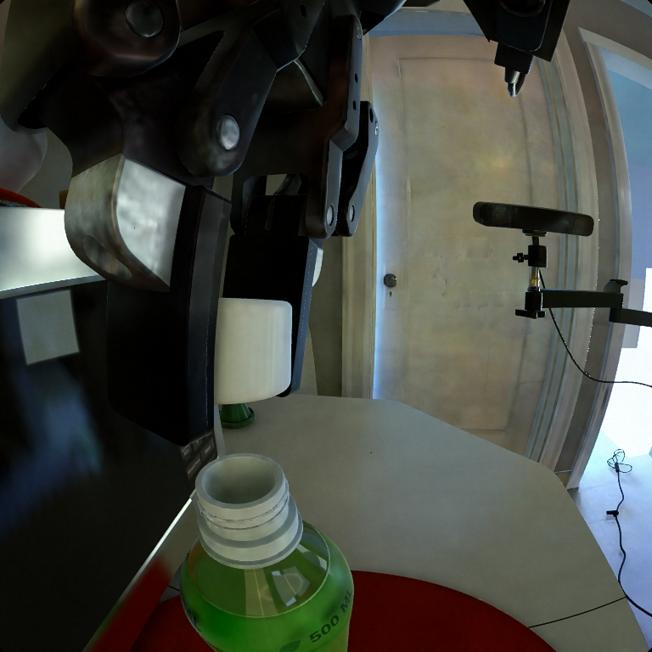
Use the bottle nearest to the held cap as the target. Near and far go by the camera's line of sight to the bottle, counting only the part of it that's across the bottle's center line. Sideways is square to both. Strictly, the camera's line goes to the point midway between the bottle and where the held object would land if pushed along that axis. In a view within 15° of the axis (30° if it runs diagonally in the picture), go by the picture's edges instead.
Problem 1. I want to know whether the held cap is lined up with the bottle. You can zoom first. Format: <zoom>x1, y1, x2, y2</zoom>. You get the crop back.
<zoom>10, 252, 410, 652</zoom>
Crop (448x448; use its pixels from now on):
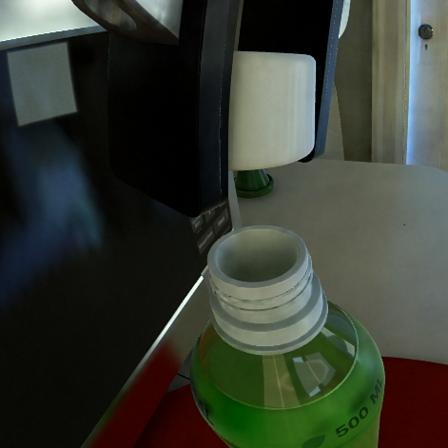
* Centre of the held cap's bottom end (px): [232, 148]
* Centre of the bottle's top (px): [256, 252]
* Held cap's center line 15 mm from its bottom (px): [233, 65]
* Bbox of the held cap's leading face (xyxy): [152, 131, 313, 173]
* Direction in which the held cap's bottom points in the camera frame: [-0.04, 1.00, 0.05]
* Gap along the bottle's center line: 32 mm
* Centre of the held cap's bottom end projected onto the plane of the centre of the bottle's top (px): [256, 276]
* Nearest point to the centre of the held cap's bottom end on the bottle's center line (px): [237, 131]
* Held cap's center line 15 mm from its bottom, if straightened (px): [224, 67]
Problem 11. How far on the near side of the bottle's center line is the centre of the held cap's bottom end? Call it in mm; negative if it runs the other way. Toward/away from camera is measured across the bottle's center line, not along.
9
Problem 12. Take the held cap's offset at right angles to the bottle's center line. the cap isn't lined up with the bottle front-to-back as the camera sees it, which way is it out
forward, toward the camera
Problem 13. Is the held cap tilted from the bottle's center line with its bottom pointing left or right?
Left
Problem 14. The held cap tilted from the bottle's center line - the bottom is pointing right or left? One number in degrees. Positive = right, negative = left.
-6
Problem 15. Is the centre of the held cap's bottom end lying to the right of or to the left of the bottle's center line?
Left
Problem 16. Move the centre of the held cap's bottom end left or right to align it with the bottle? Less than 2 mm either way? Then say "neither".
neither
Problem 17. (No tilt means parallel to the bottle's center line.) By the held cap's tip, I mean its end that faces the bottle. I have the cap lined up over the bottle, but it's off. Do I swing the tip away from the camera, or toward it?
Away from the camera.
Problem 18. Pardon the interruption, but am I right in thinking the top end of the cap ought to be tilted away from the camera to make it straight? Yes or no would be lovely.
No
